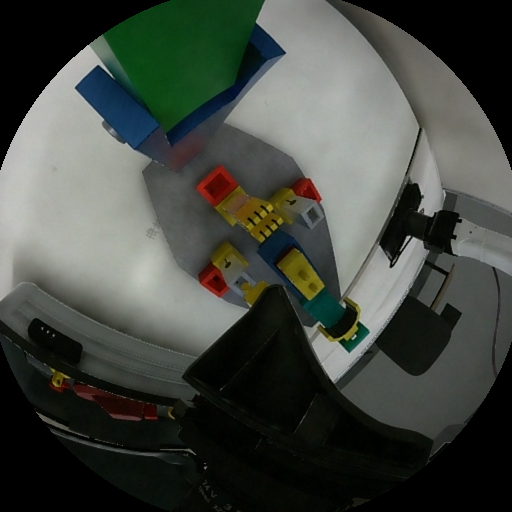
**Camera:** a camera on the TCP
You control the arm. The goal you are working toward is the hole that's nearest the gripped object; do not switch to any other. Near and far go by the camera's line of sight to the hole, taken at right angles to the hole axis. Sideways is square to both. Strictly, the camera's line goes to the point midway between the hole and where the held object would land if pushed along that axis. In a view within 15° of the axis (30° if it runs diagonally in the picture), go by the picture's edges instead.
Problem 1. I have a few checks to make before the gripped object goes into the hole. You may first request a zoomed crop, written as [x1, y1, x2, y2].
[200, 220, 300, 320]
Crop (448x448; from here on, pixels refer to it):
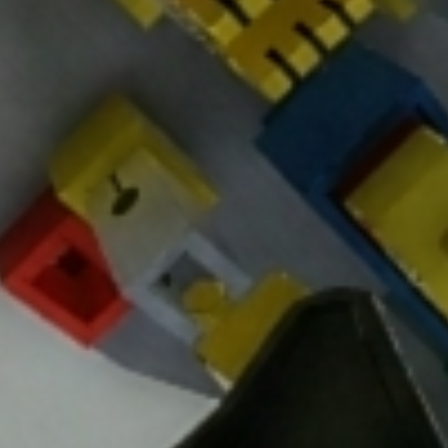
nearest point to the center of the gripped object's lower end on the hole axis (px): (211, 326)
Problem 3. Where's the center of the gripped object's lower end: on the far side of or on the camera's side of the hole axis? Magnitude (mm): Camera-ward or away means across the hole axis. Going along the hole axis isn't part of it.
5 mm to the camera's side
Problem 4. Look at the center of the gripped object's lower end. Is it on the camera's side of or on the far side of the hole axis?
camera's side
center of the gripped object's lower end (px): (205, 306)
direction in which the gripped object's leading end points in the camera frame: [-0.55, -0.24, 0.80]
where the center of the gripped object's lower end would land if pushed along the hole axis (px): (184, 269)
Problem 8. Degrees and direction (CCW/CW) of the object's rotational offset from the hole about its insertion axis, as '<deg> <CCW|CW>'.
11 CW
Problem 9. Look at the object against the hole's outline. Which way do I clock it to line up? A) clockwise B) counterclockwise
B
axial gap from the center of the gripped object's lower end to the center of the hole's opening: 14 mm
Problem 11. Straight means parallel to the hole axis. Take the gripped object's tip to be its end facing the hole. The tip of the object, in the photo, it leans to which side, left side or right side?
left
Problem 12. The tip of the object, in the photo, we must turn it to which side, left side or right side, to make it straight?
right
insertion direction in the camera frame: [-0.35, -0.39, 0.85]
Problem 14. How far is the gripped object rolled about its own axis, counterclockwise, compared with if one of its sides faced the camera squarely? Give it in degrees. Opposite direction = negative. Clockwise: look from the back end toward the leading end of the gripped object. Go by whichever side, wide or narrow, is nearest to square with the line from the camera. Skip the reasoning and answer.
-13
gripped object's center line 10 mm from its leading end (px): (233, 326)
